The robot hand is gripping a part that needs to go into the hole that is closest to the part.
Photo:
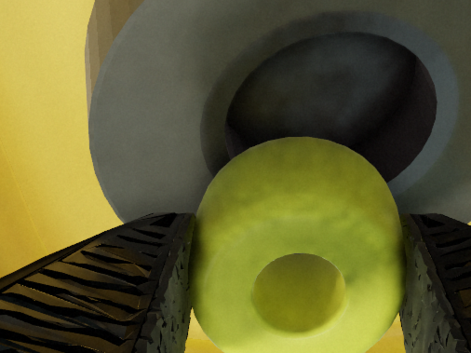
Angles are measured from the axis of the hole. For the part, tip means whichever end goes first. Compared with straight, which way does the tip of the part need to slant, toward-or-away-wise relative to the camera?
Toward the camera

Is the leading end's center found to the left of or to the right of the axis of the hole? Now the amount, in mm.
left, 8.6 mm

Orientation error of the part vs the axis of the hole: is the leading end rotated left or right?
right

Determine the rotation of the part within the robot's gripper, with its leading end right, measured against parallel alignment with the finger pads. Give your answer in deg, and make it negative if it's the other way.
-0.1

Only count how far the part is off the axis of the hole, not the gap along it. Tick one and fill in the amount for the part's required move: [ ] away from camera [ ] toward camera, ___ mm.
Toward camera, 9.9 mm

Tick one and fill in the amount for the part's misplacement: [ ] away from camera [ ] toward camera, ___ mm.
Away from camera, 9.9 mm

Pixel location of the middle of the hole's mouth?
x=333, y=122

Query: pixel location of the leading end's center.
x=297, y=216

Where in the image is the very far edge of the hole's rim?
x=355, y=198

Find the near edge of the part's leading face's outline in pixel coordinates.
x=274, y=134

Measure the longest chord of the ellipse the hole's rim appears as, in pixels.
217 px

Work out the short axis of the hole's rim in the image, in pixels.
166 px

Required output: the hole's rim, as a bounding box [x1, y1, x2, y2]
[225, 31, 437, 204]

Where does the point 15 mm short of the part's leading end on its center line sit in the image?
x=299, y=276

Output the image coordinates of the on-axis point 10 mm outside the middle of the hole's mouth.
x=349, y=166

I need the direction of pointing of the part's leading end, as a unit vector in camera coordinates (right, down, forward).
[-0.14, -0.37, 0.92]
